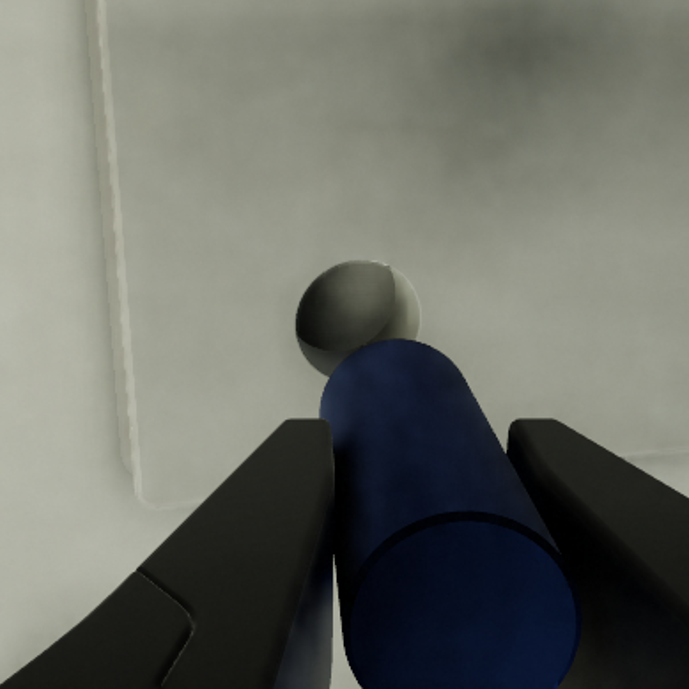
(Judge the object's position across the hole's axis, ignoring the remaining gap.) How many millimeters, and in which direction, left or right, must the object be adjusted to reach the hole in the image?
3 mm, right
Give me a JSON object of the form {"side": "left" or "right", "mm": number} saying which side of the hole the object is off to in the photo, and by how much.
{"side": "left", "mm": 3}
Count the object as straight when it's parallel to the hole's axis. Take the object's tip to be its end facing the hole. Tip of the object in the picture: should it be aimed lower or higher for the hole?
higher
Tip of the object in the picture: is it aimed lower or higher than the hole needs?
lower
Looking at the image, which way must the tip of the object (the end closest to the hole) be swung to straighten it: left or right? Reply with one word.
left
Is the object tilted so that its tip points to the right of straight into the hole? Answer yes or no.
yes
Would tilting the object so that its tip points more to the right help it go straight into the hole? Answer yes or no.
no
